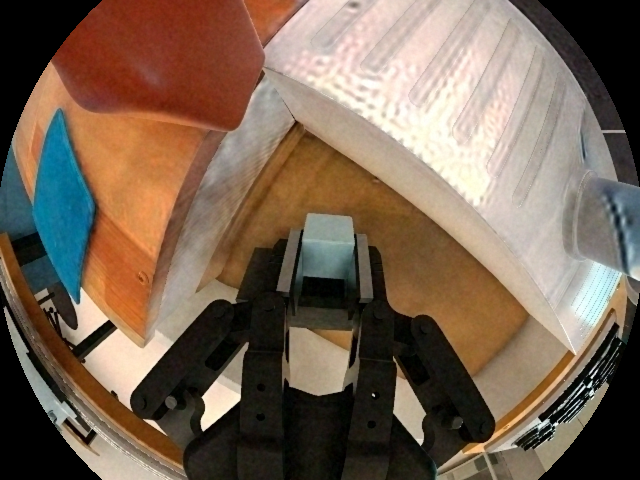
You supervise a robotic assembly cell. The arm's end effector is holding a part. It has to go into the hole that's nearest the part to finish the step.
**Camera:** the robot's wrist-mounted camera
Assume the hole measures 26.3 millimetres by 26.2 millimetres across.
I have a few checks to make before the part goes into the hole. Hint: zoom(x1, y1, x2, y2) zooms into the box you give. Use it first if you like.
zoom(260, 190, 380, 310)
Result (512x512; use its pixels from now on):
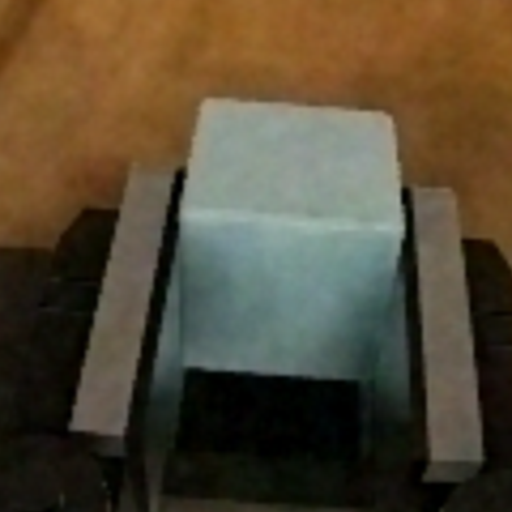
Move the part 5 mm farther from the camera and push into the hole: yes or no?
No. That move goes the wrong way. Swing the part's tail end 4.4° closer to the camera, pivoting on its leading end. Shift the part 5 mm closer to the camera. Then guide it straight in.
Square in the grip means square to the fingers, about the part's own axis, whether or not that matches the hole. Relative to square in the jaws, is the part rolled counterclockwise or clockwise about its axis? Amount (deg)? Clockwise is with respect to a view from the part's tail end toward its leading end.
0.0°
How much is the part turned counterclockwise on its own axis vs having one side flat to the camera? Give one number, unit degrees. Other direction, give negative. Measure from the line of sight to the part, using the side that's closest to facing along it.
1.6
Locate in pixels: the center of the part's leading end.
[280, 310]
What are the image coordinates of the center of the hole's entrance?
[271, 372]
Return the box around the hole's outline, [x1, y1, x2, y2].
[158, 293, 370, 462]
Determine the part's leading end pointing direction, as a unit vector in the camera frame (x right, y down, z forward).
[-0.06, 0.79, 0.61]
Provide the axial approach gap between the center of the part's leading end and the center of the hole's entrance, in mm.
7 mm
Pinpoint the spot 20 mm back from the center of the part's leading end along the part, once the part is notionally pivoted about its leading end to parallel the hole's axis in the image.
[286, 193]
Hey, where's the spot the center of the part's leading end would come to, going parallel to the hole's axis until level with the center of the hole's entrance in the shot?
[278, 346]
